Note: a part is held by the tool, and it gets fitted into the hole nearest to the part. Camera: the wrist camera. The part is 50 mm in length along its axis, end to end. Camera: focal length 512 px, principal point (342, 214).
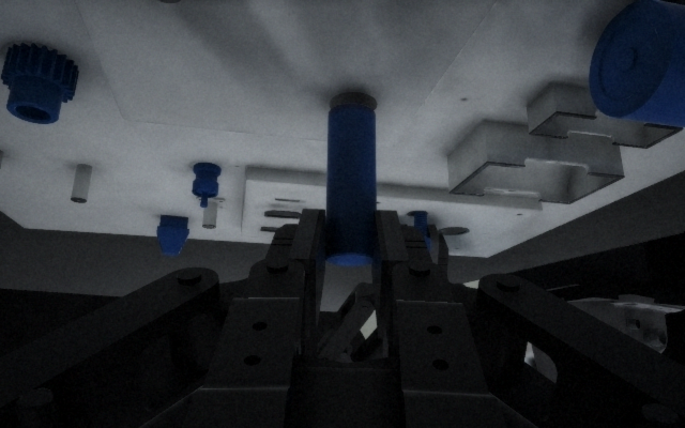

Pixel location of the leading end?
(351, 114)
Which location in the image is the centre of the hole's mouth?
(353, 105)
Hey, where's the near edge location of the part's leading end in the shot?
(351, 102)
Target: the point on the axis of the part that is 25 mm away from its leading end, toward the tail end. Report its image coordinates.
(351, 183)
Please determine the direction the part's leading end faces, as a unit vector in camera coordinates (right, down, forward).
[0.02, -0.95, 0.30]
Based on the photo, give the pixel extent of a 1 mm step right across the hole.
2.8
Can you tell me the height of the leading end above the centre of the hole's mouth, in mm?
6.8
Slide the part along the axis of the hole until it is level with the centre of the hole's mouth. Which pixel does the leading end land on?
(351, 96)
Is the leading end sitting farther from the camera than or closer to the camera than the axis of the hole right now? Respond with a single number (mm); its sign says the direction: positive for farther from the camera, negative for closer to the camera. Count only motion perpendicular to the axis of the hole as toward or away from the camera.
-5.8
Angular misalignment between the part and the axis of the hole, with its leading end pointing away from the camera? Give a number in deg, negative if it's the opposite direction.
0
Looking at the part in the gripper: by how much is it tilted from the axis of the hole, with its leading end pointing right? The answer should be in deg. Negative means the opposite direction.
0
